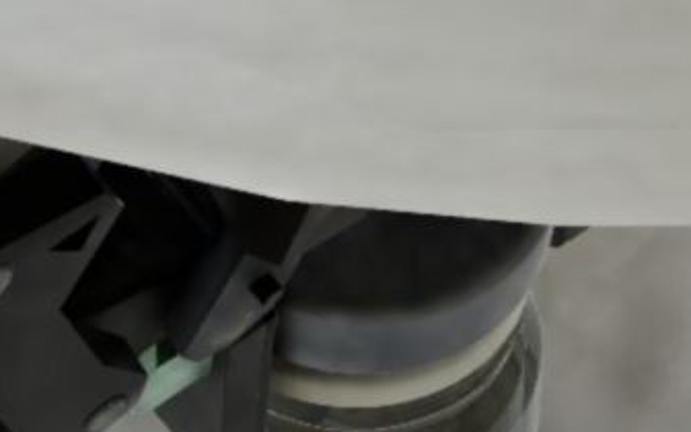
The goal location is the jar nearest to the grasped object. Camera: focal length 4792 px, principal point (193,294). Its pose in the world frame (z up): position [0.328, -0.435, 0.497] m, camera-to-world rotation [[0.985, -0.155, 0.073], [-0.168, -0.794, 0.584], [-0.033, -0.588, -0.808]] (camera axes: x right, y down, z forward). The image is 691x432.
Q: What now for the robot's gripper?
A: Tilt the grasped object's tail end 4 degrees left and 9 degrees away from the camera, pivoting on its lower end. Then slide it straight on.
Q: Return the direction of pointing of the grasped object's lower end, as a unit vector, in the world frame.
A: [-0.04, 0.17, -0.98]
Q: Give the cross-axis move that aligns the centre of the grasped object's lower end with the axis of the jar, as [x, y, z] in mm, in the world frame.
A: [-0.2, -0.3, 0.0]
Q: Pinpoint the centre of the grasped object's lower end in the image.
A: (357,199)
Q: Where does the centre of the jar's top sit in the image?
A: (355,235)
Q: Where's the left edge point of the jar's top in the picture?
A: (178,237)
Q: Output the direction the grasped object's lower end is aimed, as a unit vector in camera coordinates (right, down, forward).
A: [-0.04, 0.45, 0.89]
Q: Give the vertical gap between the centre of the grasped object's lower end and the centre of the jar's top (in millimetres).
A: 6.3
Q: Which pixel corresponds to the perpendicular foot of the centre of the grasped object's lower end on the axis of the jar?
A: (355,201)
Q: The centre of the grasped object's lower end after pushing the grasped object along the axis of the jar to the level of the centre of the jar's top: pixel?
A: (357,233)
